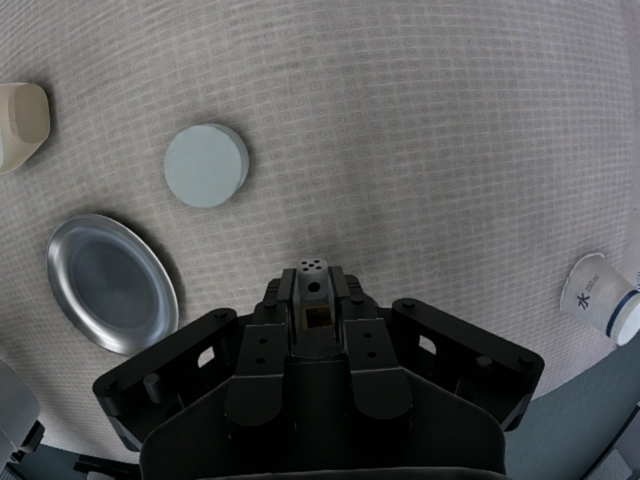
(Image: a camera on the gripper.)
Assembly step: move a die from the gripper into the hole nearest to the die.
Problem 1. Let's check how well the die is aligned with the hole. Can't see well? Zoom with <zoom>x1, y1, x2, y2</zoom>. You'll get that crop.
<zoom>260, 250, 380, 370</zoom>
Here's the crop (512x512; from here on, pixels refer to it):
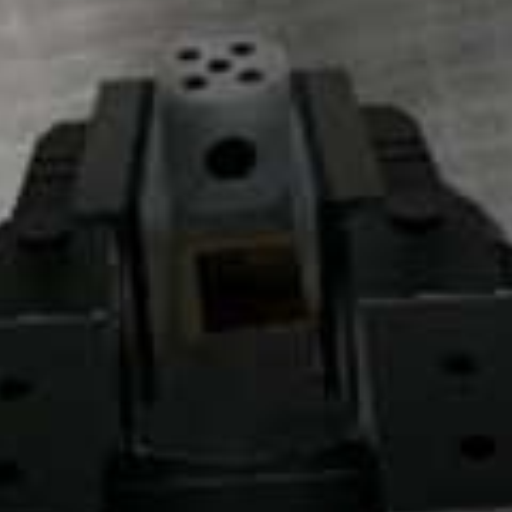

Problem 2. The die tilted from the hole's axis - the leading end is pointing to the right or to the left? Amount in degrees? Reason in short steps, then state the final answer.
Leading end at (226, 177)
10 mm back along its center line: (222, 111)
If it were straight, that would be at (215, 109)
The difference has a component of 6.5 px to the right
At about 8.18 px/mm, that's 6.5 / 8.18 = 0.8 mm
Its rear end leans asin(0.8 / 10) = 5° that way, so its leading end points to the left
=> Left, 5°

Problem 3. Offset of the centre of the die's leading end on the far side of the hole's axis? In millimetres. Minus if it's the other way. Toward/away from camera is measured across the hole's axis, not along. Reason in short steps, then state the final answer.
Leading end at (226, 177), hole at (262, 283)
Gap along the axis ≈ 14.7 mm
Pushed straight in, it lands at (242, 271)
Its miss has a component of 15.7 px further from the camera
Scale that way ≈ 4.45 px/mm
Offset = 15.7 / 4.45 = 3.5 mm
=> +3.5

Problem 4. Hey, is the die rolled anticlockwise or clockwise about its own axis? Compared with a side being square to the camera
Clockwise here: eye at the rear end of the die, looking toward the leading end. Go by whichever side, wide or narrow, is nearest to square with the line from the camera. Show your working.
Across its leading end, its midline runs from (162, 185) to (290, 169)
Square to the camera, that would run from (161, 181) to (291, 173)
So it's rolled about 5° anticlockwise
=> Anticlockwise

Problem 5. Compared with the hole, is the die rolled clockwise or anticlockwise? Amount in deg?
Anticlockwise, 6°

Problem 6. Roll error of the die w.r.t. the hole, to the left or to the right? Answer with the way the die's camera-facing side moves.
Right

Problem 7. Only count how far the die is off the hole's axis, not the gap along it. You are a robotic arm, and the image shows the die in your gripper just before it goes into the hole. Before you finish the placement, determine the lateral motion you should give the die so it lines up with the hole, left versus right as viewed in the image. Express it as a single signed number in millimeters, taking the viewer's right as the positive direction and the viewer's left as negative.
+2.4 mm

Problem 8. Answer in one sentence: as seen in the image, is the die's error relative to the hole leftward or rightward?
Its error is leftward.

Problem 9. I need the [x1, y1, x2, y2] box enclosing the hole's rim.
[190, 235, 340, 335]

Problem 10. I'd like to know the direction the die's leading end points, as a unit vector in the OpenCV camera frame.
[0.04, 0.90, 0.43]
